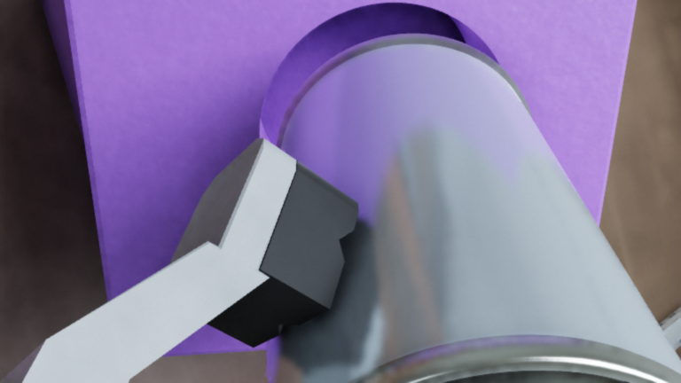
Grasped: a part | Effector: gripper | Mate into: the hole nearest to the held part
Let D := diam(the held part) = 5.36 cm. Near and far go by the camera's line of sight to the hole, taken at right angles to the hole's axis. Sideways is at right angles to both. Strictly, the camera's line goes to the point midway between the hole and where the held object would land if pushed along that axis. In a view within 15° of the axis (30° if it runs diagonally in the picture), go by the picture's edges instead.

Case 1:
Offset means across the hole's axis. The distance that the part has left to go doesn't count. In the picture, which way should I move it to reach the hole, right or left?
left
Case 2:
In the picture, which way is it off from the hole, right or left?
right
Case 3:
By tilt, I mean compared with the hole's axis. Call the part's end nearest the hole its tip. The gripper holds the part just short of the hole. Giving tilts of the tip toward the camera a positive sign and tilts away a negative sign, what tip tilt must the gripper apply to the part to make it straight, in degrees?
-4°
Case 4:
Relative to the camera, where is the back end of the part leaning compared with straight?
Away from the camera
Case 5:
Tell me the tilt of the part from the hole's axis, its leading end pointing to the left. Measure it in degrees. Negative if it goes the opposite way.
-7
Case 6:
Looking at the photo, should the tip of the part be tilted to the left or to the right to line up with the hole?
To the left.
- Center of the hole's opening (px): (387, 132)
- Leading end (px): (404, 156)
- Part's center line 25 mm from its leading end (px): (420, 221)
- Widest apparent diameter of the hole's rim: 256 px
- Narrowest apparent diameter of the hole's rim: 236 px
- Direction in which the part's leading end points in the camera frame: [-0.04, -0.51, 0.86]
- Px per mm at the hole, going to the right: 4.4
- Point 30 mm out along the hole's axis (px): (415, 183)
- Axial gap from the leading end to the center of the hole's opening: 16.8 mm
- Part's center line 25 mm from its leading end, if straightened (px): (432, 207)
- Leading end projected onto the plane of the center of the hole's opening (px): (390, 129)
